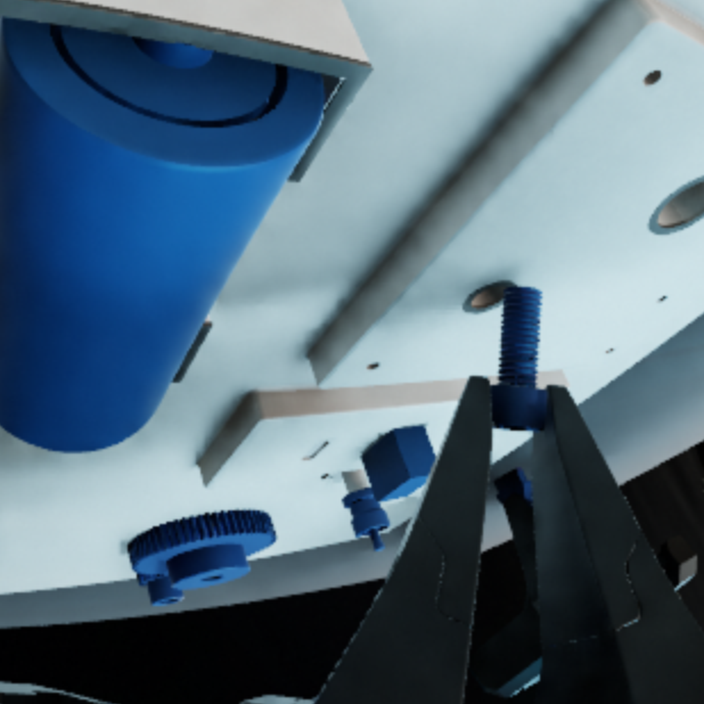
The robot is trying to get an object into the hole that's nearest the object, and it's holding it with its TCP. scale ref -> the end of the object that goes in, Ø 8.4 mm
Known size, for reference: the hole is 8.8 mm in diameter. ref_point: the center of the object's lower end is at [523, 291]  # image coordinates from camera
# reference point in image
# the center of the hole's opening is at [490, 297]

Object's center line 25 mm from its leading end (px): [513, 412]
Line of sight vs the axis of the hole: 66.0 deg
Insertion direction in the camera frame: [-0.36, -0.82, 0.45]
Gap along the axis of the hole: 4 mm
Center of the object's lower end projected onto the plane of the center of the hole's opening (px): [515, 275]
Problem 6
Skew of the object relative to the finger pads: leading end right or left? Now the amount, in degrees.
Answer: Left, 0.7 deg
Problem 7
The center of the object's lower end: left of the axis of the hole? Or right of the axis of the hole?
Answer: Right
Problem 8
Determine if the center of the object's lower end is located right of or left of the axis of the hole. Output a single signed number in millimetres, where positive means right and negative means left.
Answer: 7
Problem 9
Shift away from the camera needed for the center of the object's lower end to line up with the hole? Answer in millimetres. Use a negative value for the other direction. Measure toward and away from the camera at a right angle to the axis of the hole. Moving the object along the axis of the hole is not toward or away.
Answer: 5
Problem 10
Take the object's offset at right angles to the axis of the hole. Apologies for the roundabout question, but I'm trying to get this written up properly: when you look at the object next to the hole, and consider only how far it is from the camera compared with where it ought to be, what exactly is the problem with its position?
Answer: It's too close to the camera
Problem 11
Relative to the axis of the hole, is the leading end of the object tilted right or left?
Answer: Right
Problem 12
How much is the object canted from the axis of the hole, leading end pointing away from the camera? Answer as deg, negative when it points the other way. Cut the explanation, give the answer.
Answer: -7.6
